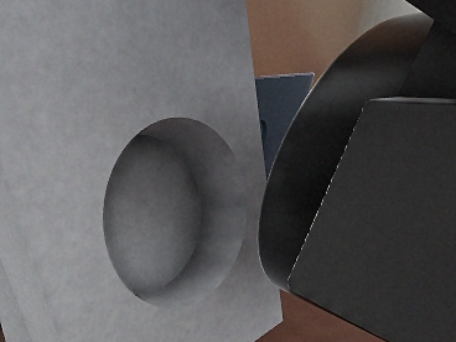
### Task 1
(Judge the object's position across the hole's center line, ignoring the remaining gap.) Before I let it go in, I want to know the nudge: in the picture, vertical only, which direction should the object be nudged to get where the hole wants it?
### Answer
Down

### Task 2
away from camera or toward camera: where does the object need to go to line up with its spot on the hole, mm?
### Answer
toward camera, 10.1 mm

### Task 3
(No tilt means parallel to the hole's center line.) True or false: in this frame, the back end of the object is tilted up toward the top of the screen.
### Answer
False

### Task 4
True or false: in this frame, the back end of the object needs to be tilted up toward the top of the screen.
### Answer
True

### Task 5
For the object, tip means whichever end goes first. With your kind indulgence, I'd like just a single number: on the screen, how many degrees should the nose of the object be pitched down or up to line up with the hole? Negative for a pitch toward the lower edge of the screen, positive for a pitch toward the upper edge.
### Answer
-17°
